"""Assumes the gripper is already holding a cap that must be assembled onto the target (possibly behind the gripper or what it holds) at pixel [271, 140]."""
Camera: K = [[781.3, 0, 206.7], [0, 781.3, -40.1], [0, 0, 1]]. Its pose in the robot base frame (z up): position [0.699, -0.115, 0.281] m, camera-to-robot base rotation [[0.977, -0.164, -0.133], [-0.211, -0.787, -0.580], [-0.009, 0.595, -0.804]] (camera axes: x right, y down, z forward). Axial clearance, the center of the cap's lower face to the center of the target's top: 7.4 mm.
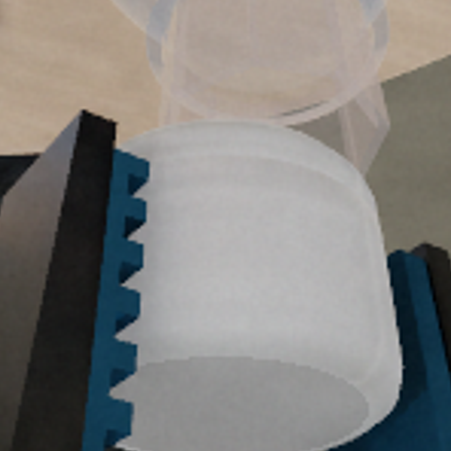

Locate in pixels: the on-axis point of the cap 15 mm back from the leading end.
(223, 337)
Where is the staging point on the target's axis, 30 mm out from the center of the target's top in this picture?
(291, 411)
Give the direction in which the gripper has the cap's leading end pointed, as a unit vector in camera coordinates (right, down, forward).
[0.01, -0.67, 0.74]
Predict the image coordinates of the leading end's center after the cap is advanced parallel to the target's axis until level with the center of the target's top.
(221, 145)
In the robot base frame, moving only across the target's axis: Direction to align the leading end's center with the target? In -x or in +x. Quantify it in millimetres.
5.9 mm +x
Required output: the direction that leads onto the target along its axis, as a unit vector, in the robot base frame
[0.00, 0.00, -1.00]
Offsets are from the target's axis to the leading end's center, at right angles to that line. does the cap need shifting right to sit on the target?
yes
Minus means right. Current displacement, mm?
5.9 mm
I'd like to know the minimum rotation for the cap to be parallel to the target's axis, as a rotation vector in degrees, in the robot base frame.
[-6, 1, 0]
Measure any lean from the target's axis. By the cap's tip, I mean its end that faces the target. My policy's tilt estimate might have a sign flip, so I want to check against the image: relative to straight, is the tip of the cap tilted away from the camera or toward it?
The tip is tilted toward the camera.
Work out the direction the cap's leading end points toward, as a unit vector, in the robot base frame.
[0.02, 0.10, -1.00]
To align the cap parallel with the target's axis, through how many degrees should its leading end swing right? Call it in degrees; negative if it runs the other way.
0
